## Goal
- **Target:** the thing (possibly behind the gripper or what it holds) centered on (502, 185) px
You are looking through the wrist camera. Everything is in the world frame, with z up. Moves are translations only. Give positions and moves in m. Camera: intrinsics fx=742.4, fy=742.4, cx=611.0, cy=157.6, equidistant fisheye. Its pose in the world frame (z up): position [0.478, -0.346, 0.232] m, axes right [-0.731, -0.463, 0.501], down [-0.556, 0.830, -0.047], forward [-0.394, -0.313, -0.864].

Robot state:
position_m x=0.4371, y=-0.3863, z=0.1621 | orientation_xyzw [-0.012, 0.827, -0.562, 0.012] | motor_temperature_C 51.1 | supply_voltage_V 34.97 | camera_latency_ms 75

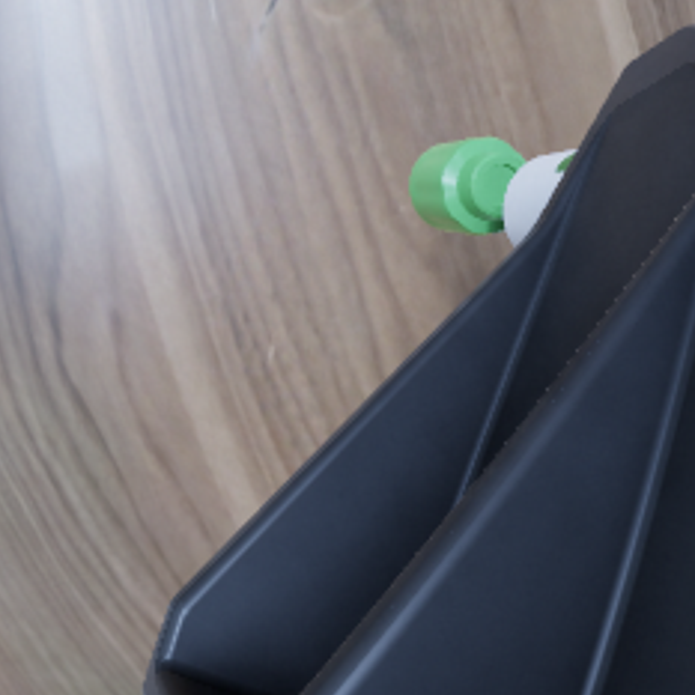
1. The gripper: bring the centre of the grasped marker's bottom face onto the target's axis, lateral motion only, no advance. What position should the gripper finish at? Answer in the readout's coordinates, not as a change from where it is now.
x=0.4426, y=-0.3876, z=0.1621
